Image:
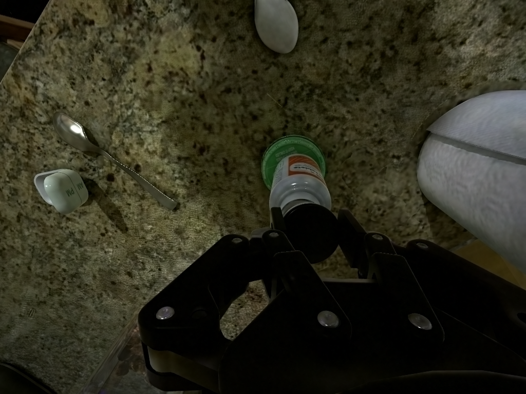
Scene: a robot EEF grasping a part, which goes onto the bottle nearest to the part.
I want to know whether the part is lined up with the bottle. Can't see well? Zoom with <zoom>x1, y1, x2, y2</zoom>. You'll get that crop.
<zoom>250, 190, 360, 300</zoom>
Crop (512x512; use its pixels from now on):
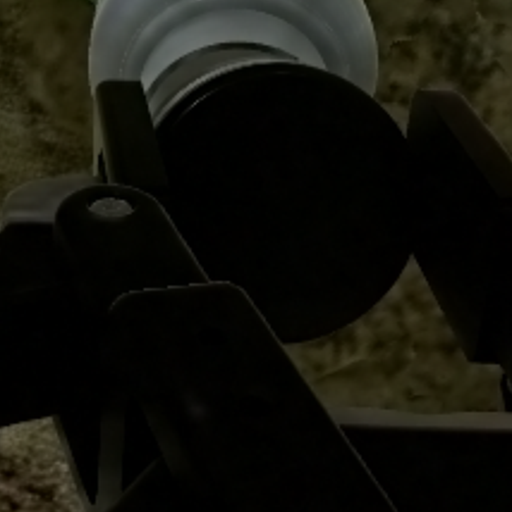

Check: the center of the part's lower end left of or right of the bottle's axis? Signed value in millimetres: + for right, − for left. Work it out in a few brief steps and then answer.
Leading end at (261, 186), bottle at (237, 134)
Gap along the axis ≈ 8.3 mm
Pushed straight on, it lands at (257, 160)
Its miss has a component of 17.7 px right
Scale that way ≈ 6.45 px/mm
Offset = 17.7 / 6.45 = 2.7 mm
Answer: 2.7

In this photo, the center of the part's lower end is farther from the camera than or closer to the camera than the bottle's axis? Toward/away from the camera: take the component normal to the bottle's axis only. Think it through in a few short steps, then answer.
Leading end at (261, 186), bottle at (237, 134)
Gap along the axis ≈ 8.3 mm
Pushed straight on, it lands at (257, 160)
Its miss has a component of 27.5 px farther from the camera
Scale that way ≈ 5.62 px/mm
Offset = 27.5 / 5.62 = 4.9 mm
Answer: Farther

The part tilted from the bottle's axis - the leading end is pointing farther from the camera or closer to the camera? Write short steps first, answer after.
Leading end at (261, 186)
10 mm back along its center line: (273, 200)
If it were straight, that would be at (265, 222)
The difference has a component of 18.6 px closer to the camera
At about 6.04 px/mm, that's 18.6 / 6.04 = 3.1 mm
Its rear end leans asin(3.1 / 10) = 18° that way, so its leading end points farther from the camera
Answer: Farther

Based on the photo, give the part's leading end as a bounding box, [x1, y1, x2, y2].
[129, 56, 392, 315]

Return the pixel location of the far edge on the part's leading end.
(282, 314)

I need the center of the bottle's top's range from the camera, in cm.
18.2 cm

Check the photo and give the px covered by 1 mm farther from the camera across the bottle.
5.7

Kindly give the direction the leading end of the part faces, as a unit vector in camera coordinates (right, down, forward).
[0.00, -0.06, 1.00]
